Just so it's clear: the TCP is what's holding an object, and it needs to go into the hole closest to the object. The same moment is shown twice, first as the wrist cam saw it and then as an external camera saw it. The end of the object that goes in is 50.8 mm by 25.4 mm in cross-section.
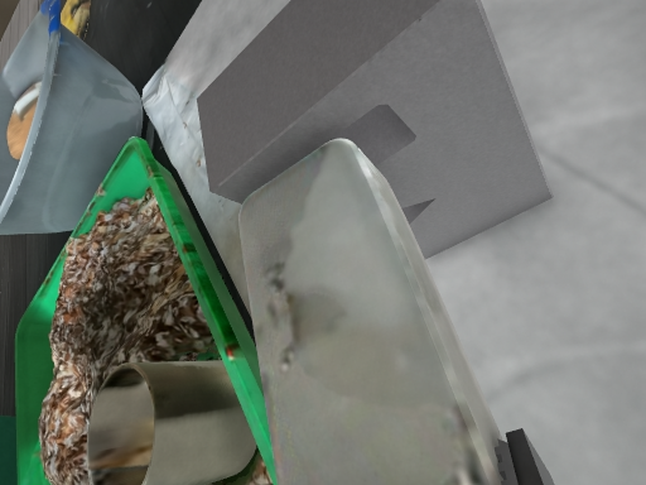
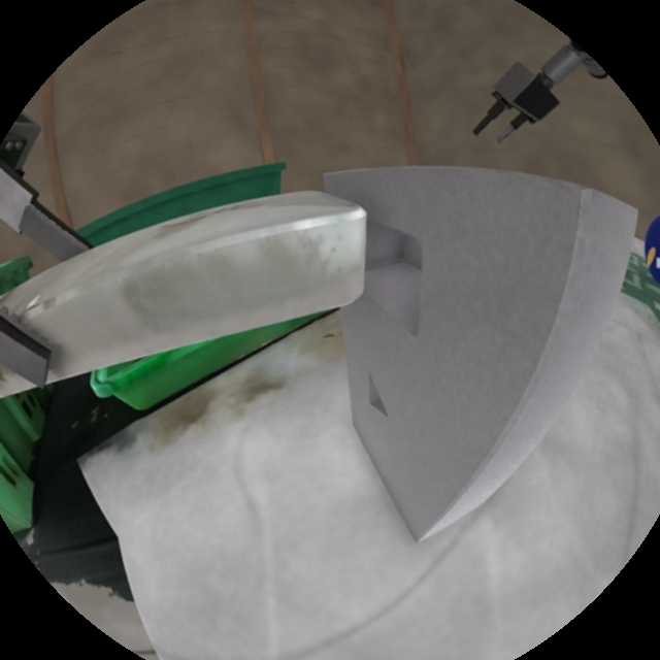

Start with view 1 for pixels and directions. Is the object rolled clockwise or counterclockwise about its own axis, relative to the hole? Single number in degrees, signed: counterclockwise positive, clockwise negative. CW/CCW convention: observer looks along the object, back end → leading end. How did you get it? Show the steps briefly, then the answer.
Across its leading end, its midline runs from (264, 211) to (354, 153)
Matched to the hole, that would run from (268, 213) to (351, 150)
So it's rolled about 6° clockwise
Answer: -6
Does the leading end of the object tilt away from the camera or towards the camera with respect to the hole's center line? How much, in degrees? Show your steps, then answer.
If it were straight, the object would be seen about 55° from end-on
It's seen about 50° from end-on
Its back end leans 55 - 50 = 5° towards the camera, so its leading end points away from the camera
Answer: Away, 5°
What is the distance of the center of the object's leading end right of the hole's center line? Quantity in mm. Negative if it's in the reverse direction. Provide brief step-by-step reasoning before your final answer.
Leading end at (307, 183), hole at (341, 163)
Gap along the axis ≈ 4.7 mm
Pushed straight in, it lands at (304, 173)
Its miss has a component of 38.4 px left
Scale that way ≈ 2.75 px/mm
Offset = 38.4 / 2.75 = 14.0 mm
Answer: -14.0
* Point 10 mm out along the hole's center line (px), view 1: (348, 185)
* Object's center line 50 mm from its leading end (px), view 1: (343, 313)
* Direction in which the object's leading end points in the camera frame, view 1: [-0.23, -0.83, 0.51]
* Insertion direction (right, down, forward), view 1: [-0.25, -0.86, 0.44]
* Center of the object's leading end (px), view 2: (340, 234)
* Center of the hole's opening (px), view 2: (370, 261)
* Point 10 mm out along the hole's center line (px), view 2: (340, 268)
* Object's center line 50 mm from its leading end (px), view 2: (187, 263)
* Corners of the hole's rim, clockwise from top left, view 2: (337, 211), (422, 238), (417, 340), (344, 274)
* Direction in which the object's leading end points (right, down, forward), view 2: [0.93, -0.23, 0.27]
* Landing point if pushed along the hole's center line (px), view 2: (353, 231)
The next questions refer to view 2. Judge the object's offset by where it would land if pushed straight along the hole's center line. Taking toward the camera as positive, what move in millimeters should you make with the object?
9.1 mm
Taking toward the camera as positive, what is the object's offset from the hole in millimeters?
-9.1 mm
